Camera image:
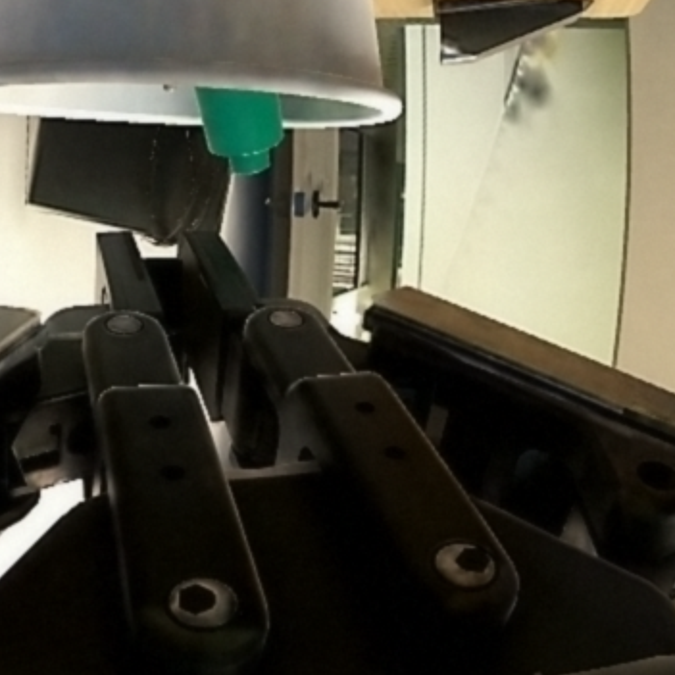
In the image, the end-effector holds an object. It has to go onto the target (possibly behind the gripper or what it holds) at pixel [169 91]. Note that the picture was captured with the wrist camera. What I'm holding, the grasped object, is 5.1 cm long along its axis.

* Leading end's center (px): (154, 258)
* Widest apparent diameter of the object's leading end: 63 px
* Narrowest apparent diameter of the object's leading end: 2 px
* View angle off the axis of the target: 85°
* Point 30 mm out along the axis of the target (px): (165, 245)
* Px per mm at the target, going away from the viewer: 0.5
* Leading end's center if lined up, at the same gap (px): (164, 258)
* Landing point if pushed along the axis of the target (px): (159, 90)

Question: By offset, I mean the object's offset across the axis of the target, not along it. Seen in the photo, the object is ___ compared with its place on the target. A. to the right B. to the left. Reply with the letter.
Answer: B

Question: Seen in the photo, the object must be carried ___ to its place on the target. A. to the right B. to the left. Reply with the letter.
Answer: A

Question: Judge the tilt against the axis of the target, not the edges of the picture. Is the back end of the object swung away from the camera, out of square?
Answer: No

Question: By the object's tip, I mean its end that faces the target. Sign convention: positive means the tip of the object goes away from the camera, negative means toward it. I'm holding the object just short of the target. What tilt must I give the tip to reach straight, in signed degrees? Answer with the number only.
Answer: -4

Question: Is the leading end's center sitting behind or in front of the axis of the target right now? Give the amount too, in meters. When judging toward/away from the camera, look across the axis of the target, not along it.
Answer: Hard to tell from this view: probably between 0.0040 m in front and 0.0130 m behind. A closer look or another angle would help.

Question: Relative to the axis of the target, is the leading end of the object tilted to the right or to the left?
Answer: Left
